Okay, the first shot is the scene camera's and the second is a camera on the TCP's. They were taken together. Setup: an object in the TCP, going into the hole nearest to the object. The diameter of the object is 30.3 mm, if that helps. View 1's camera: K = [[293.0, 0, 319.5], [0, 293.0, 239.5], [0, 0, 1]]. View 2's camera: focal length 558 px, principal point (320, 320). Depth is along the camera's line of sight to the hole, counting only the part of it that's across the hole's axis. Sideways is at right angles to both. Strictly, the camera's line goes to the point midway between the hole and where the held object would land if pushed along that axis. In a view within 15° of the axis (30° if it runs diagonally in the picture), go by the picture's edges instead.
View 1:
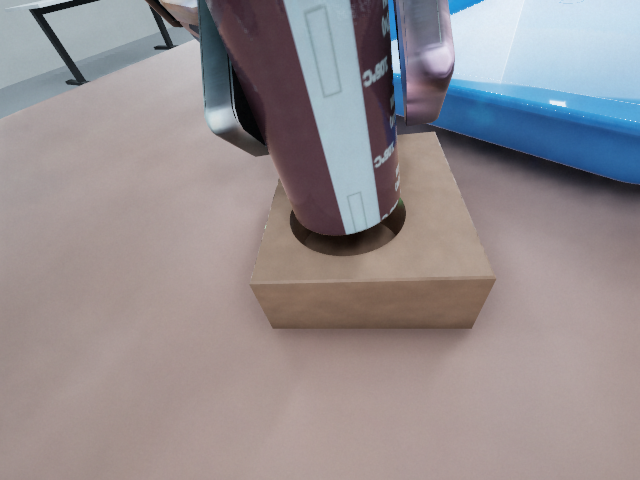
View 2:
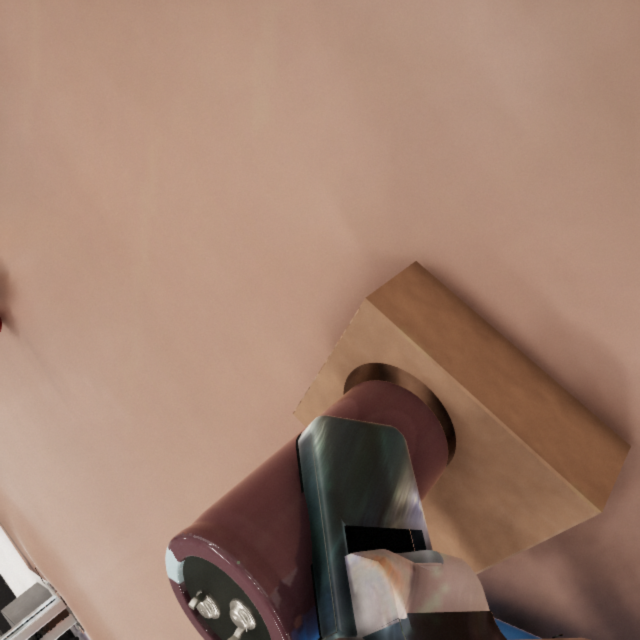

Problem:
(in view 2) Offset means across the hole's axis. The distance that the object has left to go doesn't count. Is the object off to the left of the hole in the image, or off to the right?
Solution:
It's off to the right.
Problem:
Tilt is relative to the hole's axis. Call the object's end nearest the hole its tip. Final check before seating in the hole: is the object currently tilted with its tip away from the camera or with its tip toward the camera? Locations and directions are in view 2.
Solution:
It is tilted with its tip 6° away from the camera.
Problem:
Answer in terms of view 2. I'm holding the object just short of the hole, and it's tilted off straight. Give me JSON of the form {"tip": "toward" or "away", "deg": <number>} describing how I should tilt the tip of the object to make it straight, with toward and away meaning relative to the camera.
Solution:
{"tip": "toward", "deg": 6}
